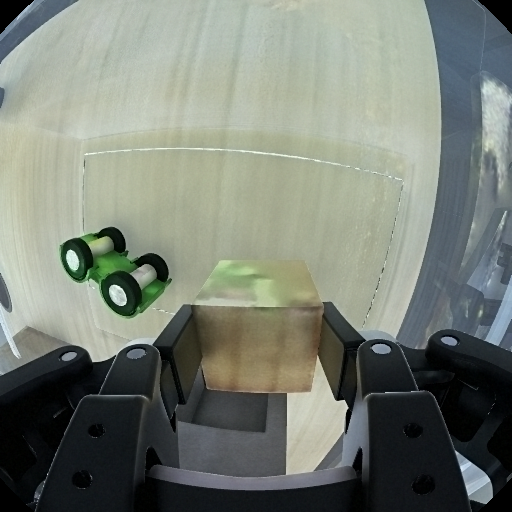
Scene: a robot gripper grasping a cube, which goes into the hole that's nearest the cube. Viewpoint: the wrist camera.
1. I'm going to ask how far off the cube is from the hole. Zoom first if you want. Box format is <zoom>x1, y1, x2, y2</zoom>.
<zoom>120, 202, 430, 512</zoom>
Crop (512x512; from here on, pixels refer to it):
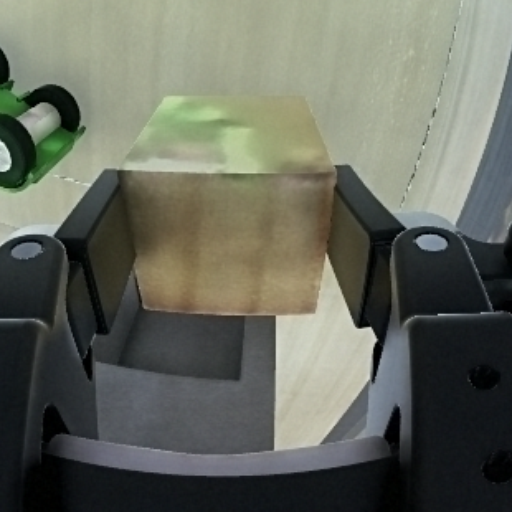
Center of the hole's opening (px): (175, 312)
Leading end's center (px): (233, 255)
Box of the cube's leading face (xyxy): [142, 209, 315, 315]
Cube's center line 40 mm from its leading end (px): (231, 146)
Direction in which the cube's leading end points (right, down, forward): [0.02, 0.96, 0.29]
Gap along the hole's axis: 23.6 mm
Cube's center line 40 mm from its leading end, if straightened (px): (232, 145)
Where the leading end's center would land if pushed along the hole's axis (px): (233, 303)
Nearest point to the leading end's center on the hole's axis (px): (168, 265)

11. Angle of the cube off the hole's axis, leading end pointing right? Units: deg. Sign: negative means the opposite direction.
0

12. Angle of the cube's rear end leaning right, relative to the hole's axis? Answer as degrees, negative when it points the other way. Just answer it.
0

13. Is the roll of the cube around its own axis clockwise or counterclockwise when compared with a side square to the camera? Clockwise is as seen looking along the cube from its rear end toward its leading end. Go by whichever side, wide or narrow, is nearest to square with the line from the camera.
Clockwise

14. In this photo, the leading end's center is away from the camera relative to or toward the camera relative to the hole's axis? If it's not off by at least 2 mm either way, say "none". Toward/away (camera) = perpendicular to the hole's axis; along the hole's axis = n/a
Away

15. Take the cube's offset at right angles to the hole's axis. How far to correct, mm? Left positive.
20.8 mm

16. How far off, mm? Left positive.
-20.8 mm

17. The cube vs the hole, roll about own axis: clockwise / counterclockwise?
Counterclockwise

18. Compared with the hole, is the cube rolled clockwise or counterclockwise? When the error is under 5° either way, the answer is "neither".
neither
